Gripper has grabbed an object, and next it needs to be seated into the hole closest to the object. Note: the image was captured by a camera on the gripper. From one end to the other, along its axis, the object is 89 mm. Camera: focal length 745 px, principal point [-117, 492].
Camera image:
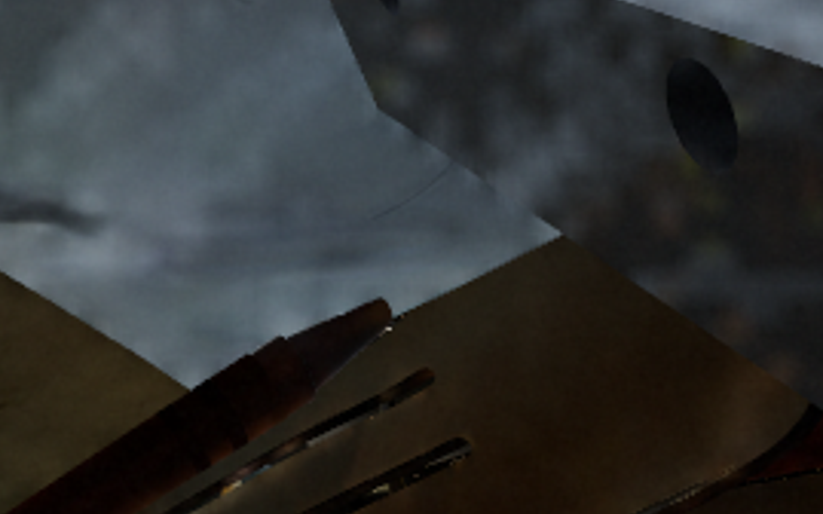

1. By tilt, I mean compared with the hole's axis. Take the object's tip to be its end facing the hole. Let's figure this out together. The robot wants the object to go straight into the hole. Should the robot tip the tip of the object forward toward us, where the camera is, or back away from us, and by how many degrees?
Forward toward us, 13 degrees.
